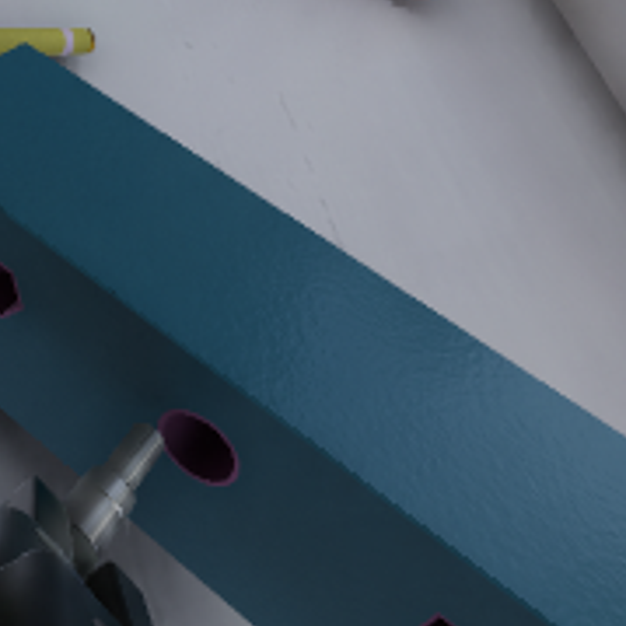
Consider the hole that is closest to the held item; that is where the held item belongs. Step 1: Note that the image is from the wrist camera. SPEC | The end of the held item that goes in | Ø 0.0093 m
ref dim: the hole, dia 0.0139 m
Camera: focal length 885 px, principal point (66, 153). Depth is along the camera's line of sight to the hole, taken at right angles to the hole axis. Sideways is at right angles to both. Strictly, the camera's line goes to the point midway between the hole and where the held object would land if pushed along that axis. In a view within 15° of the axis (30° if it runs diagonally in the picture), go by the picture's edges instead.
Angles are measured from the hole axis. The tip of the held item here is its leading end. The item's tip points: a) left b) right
a
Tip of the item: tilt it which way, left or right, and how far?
3° to the right
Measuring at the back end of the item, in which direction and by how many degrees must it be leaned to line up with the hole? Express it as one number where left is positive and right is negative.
+3°
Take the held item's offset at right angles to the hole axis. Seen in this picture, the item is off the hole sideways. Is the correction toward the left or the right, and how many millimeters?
Toward the right, 7.0 mm
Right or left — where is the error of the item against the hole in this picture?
Left
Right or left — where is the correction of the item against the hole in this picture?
Right
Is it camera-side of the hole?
Yes.
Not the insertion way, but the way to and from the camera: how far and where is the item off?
2.1 mm too close to the camera
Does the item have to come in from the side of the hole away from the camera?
No
